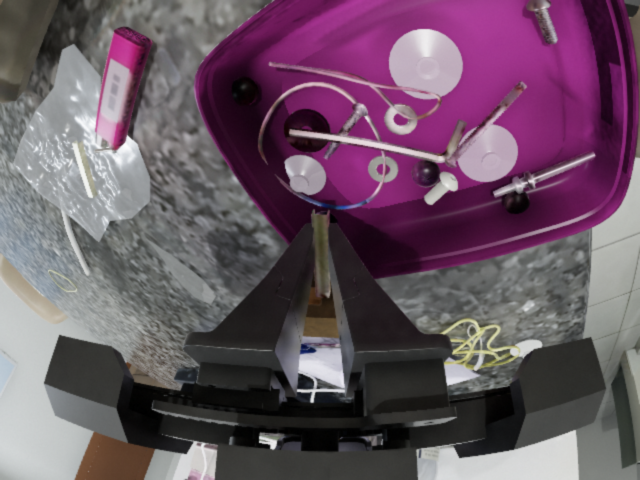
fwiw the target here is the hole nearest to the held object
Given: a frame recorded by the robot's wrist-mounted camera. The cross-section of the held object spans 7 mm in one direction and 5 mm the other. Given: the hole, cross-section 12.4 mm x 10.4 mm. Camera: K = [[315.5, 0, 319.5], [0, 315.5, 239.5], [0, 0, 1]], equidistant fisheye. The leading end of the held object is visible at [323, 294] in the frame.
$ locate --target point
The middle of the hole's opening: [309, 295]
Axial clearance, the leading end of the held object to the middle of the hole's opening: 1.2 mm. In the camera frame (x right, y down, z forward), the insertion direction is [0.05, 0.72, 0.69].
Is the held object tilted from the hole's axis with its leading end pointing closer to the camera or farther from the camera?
closer

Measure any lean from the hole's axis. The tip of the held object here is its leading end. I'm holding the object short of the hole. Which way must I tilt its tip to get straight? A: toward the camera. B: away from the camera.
B

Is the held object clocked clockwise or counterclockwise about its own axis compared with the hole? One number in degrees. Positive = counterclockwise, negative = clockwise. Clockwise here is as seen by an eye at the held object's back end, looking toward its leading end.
-6.3

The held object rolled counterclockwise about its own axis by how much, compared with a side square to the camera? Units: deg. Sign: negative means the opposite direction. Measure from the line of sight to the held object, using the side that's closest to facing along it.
-12.2

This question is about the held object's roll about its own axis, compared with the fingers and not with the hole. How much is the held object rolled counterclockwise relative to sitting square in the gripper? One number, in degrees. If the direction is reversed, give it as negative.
-9.8

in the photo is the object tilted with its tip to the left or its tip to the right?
left

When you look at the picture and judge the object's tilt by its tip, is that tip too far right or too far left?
The tip is too far left.

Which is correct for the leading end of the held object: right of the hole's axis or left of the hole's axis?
right

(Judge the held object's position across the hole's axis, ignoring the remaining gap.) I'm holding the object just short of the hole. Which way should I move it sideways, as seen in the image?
Left.

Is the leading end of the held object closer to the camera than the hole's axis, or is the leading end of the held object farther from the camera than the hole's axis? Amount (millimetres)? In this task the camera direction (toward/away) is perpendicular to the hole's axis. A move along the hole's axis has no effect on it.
0.7 mm closer
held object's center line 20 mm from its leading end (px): [322, 264]
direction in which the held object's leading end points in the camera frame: [0.03, 0.83, 0.56]
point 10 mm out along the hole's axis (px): [307, 284]
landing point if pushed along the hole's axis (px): [323, 295]
